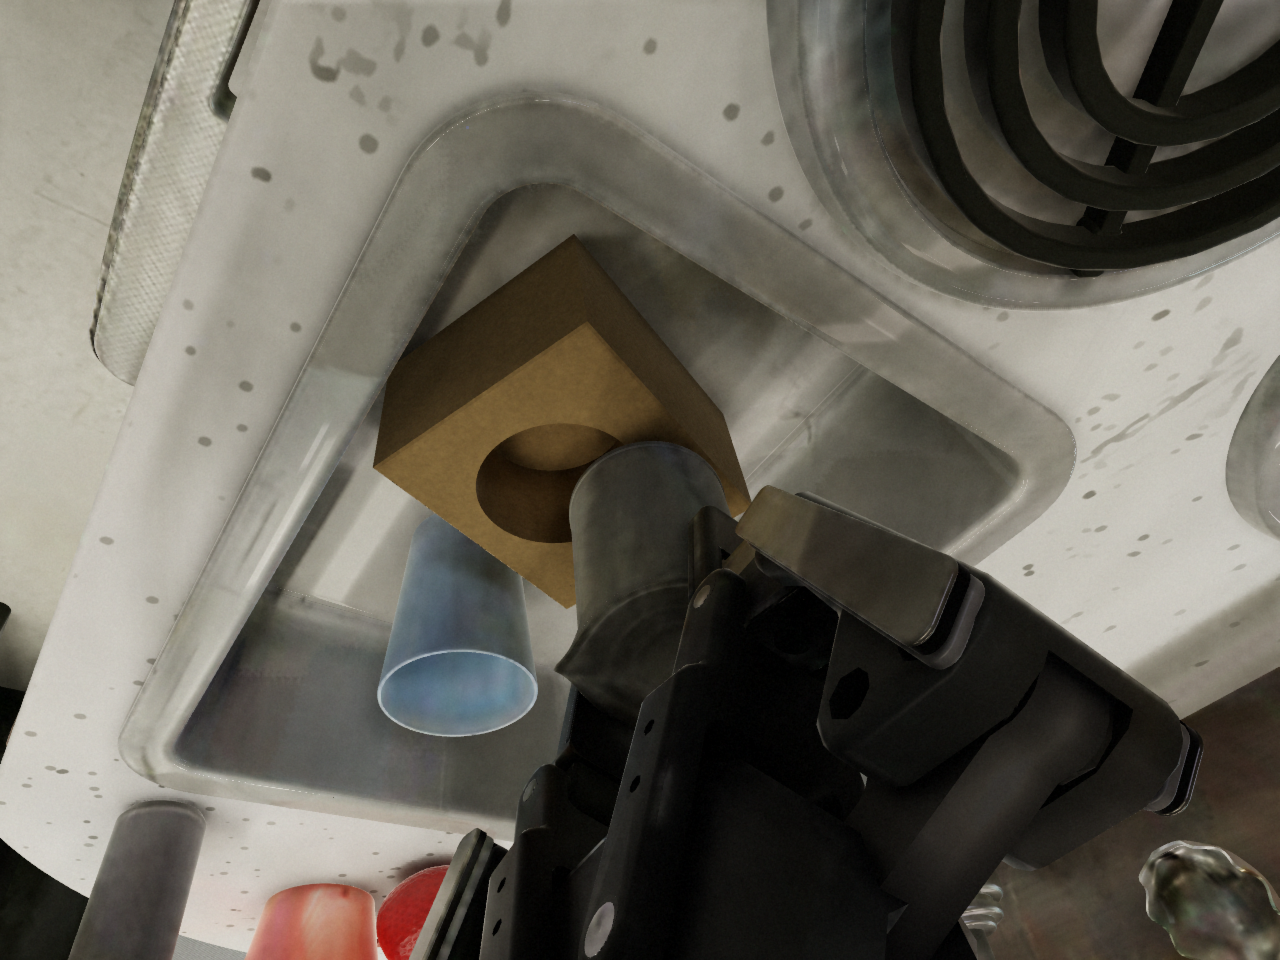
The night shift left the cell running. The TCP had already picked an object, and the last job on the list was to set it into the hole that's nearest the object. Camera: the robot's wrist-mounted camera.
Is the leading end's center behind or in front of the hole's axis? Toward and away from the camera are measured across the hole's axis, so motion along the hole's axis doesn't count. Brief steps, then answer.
Leading end at [647, 510], hole at [559, 487]
Gap along the axis ≈ 9.1 mm
Pushed straight in, it lands at [643, 488]
Its miss has a component of 12.0 px away from the viewer
Scale that way ≈ 2.55 px/mm
Offset = 12.0 / 2.55 = 4.7 mm
Final answer: Behind

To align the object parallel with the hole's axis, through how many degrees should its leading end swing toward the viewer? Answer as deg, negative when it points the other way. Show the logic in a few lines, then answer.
If it were straight, the object would be seen about 46° from end-on
It's seen about 32° from end-on
Its back end leans 46 - 32 = 14° toward the viewer, so its leading end points away from the viewer
Final answer: 14

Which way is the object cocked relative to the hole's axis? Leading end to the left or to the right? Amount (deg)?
Right, 1 degree

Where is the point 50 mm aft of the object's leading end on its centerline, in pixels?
[671, 628]

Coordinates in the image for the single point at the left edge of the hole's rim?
[477, 498]

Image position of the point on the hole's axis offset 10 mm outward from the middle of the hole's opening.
[561, 512]

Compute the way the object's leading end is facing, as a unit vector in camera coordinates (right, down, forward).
[-0.10, -0.49, 0.86]

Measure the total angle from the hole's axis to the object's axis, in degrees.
14 degrees
